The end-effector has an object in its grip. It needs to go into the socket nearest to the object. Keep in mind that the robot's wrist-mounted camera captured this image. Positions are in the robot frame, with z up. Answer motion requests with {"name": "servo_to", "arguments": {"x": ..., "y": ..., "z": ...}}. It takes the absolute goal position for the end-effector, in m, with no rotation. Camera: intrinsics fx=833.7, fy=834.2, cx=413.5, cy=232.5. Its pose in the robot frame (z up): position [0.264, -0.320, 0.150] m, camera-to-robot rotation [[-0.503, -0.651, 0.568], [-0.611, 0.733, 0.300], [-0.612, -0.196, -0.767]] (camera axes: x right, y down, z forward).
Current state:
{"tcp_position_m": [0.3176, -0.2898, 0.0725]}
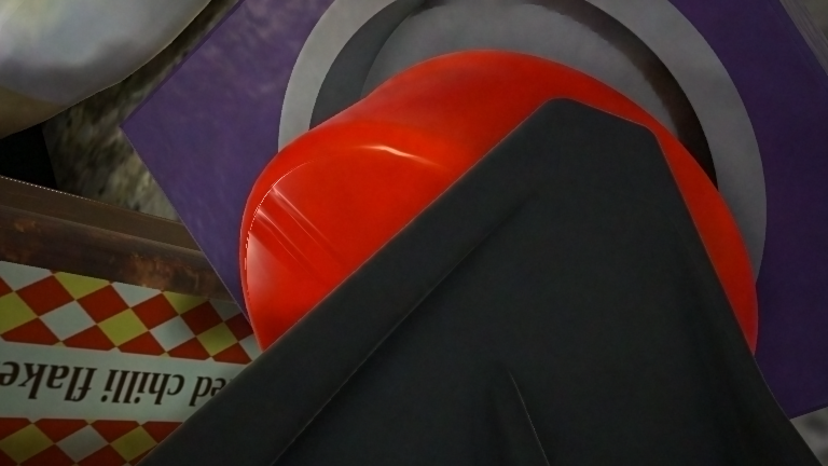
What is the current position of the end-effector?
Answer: [0.3176, -0.2898, 0.0725]
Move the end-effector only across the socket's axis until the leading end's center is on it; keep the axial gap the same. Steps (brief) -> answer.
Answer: Now at [0.3176, -0.2898, 0.0725]
Move by [0.0080, -0.0005, 0.0044]
x: 0.3176 + 0.0080 = 0.3256
y: -0.2898 - 0.0005 = -0.2903
z: 0.0725 + 0.0044 = 0.0769
=> {"name": "servo_to", "arguments": {"x": 0.3256, "y": -0.2903, "z": 0.0769}}
